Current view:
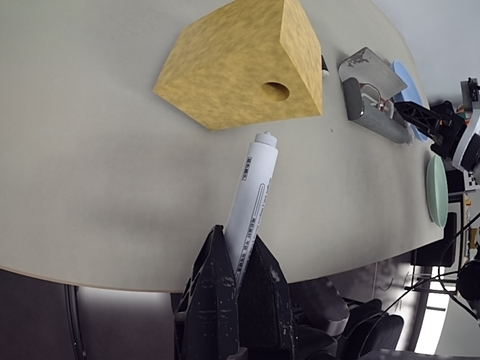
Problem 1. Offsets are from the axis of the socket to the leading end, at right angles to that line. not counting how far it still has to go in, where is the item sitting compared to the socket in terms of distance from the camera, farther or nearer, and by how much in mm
farther, 3 mm
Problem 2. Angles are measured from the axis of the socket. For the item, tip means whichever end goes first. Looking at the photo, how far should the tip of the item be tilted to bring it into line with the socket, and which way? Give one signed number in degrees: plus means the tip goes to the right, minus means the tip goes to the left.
-5.7°
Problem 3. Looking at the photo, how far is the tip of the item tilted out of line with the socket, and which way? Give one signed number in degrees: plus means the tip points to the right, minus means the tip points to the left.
5.7°
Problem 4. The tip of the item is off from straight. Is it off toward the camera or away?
toward
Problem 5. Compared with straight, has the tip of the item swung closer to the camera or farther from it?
closer
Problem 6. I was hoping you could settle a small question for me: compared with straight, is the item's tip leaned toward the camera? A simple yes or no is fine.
Yes
